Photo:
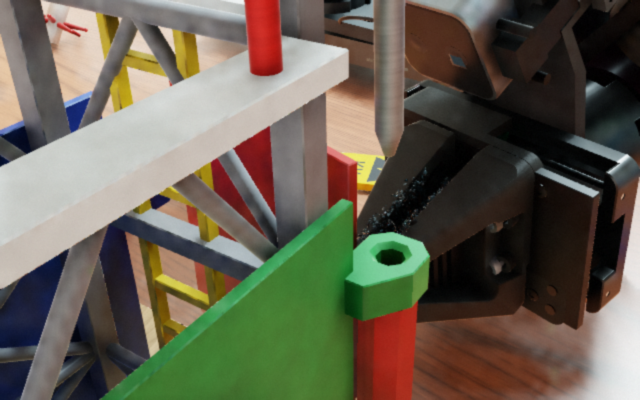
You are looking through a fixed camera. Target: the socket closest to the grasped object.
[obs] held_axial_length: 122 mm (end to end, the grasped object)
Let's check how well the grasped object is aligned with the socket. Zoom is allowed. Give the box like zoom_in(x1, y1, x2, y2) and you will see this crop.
zoom_in(250, 30, 530, 310)
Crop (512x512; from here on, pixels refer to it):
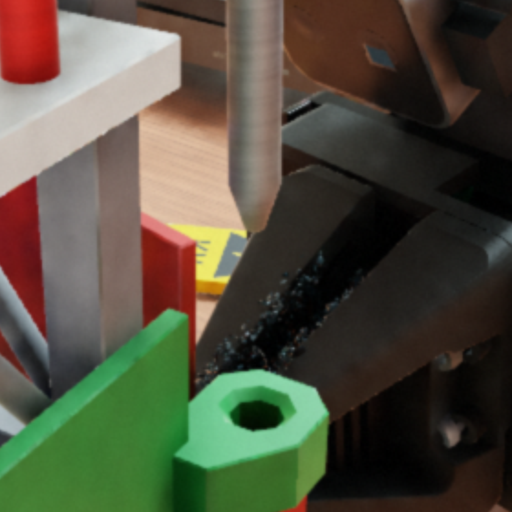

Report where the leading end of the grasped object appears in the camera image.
(254, 229)

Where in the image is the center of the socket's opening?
(256, 408)

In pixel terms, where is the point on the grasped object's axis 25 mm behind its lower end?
(254, 22)

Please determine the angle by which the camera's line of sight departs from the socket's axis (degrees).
54.2 degrees

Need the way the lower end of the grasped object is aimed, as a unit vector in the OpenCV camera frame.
[0.05, 0.85, 0.53]

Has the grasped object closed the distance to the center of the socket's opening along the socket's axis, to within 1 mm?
no

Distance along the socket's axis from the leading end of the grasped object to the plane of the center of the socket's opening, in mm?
25 mm

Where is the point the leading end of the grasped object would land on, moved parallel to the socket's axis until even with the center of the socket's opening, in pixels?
(249, 402)

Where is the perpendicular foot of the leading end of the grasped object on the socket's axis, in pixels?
(262, 234)

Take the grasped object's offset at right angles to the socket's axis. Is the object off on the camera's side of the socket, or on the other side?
the other side

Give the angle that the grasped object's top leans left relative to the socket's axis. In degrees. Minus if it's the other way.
1.5
